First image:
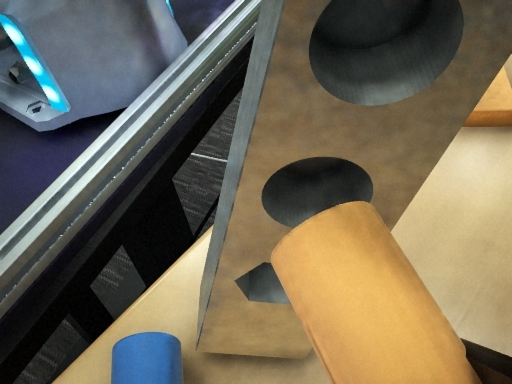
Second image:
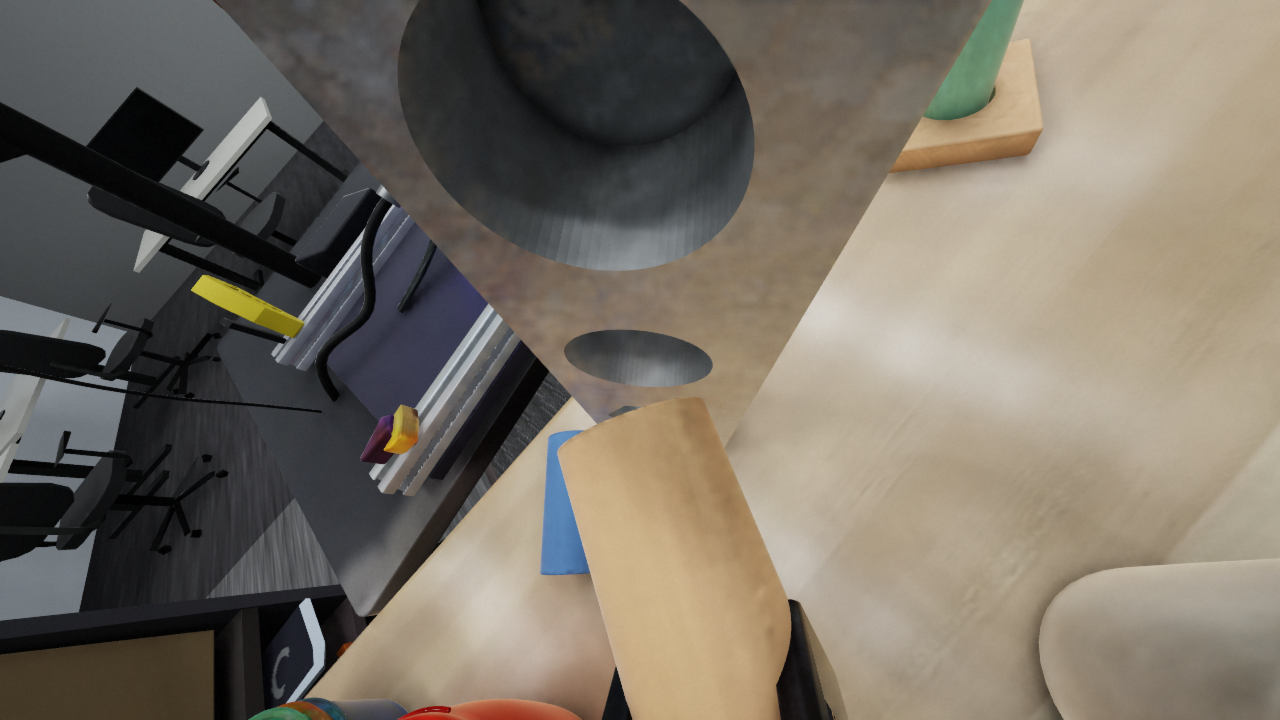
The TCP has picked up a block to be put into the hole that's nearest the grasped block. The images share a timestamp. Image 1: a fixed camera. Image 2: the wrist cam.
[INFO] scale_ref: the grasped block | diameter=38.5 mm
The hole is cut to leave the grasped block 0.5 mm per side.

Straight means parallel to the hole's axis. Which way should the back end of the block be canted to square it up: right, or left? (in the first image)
It should be canted left.
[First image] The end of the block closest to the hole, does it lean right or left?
It leans left.
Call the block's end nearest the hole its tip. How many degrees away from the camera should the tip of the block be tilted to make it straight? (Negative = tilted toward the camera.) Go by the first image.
14°
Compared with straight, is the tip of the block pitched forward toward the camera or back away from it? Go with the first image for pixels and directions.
The tip is pitched forward toward the camera.
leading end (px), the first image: [322, 235]
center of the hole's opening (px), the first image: [316, 196]
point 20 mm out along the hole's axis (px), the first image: [322, 243]
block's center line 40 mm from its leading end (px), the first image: [387, 349]
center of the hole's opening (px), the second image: [638, 363]
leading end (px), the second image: [631, 426]
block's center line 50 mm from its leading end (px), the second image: [711, 654]
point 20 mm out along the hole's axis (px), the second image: [629, 439]
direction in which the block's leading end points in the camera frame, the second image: [-0.34, -0.89, 0.32]
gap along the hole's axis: 17.0 mm
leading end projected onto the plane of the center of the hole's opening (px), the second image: [638, 362]
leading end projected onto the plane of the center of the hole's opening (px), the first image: [317, 196]
